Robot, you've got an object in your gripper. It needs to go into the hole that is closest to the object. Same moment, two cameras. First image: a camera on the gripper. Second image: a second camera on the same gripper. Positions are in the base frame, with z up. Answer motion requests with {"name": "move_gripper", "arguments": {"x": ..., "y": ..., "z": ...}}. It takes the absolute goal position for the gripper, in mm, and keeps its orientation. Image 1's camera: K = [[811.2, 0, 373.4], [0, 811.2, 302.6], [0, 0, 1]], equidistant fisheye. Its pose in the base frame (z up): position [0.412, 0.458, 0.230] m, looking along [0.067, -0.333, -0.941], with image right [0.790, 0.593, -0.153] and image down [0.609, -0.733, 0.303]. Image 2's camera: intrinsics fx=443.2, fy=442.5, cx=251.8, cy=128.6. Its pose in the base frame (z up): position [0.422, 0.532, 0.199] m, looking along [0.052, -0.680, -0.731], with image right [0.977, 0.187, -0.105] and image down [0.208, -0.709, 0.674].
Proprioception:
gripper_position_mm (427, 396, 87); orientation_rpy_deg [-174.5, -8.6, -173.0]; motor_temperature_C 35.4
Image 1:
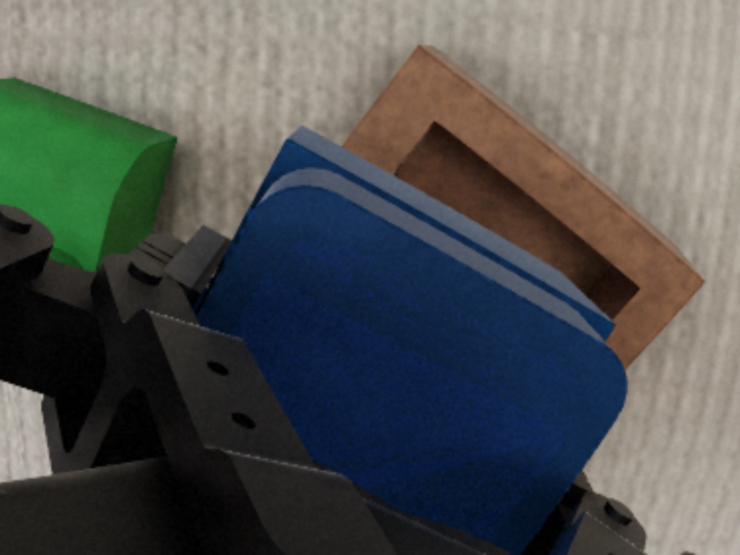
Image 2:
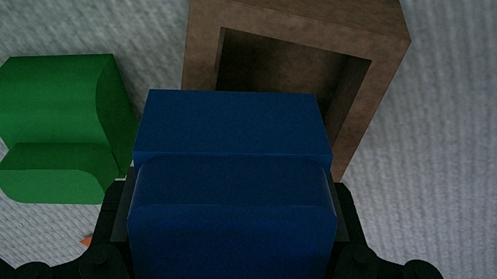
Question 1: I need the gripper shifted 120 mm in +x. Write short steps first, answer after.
Now at (427, 396, 87)
Move by (120, 0, 0)
x: 427 + 120 = 547
y: 396 + 0 = 396
z: 87 + 0 = 87
So: {"name": "move_gripper", "arguments": {"x": 547, "y": 396, "z": 87}}
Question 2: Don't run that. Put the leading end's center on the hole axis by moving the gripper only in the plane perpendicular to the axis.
{"name": "move_gripper", "arguments": {"x": 444, "y": 404, "z": 87}}
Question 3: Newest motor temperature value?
35.4 C
